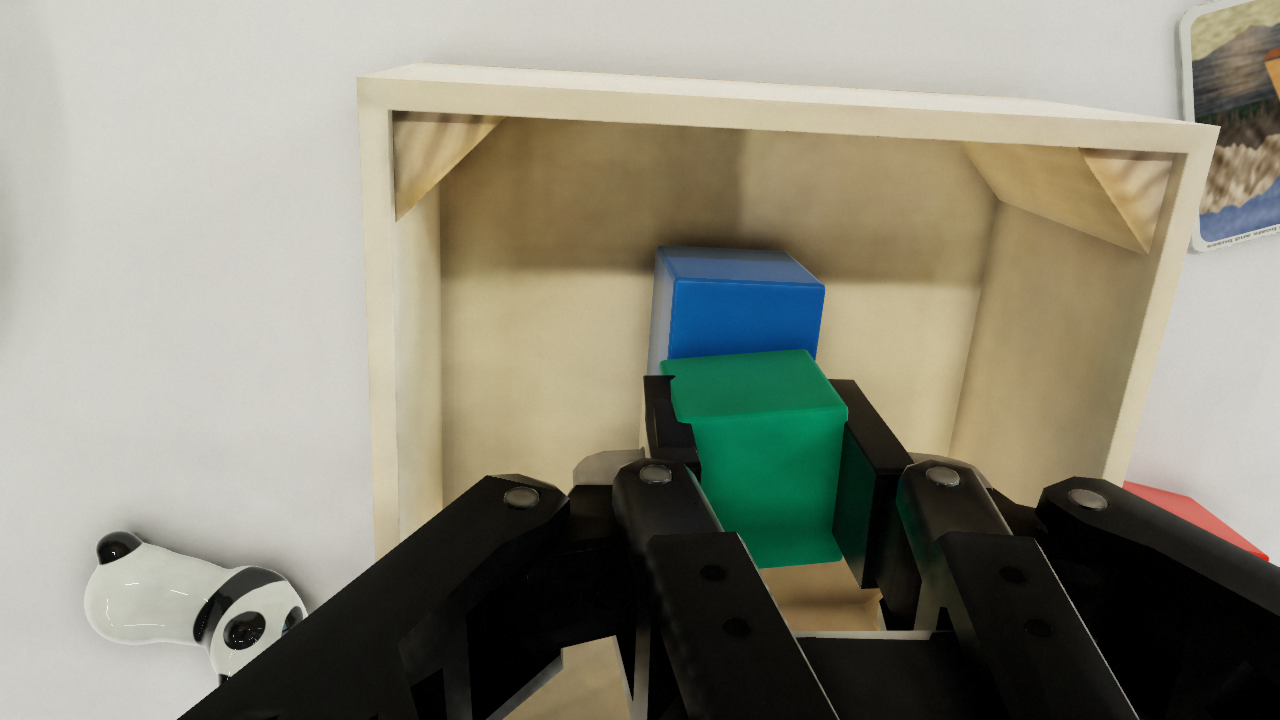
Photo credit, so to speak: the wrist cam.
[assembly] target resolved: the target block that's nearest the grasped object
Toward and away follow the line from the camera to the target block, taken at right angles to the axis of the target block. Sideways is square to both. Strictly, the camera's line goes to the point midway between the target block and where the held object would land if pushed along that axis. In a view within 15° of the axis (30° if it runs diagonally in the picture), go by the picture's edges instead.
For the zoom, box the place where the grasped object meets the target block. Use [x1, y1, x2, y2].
[470, 110, 980, 620]
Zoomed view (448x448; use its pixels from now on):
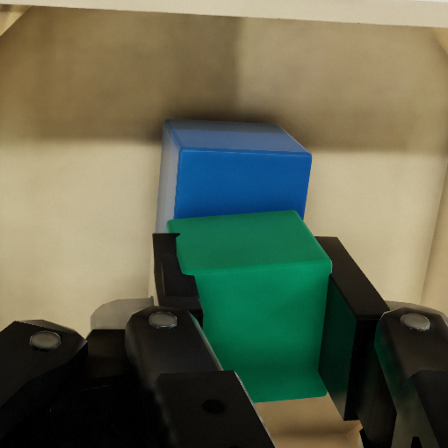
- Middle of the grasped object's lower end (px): (232, 276)
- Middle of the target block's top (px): (233, 279)
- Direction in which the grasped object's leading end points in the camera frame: [-0.08, -0.35, 0.93]

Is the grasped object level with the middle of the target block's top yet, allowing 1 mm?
Yes
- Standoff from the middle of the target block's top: 0.7 mm
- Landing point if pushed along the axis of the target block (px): (232, 275)

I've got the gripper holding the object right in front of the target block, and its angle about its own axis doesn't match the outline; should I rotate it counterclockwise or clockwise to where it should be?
Rotate it 7° clockwise.

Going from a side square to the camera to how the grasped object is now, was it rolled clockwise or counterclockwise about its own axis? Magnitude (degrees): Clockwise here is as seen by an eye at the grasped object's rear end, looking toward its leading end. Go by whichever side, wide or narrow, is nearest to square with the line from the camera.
Clockwise, 19 degrees

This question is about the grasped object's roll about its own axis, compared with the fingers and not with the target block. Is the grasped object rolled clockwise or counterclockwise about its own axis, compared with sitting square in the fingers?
Counterclockwise

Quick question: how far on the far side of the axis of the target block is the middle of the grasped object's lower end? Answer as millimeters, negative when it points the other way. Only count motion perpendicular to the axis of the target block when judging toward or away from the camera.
-1.0
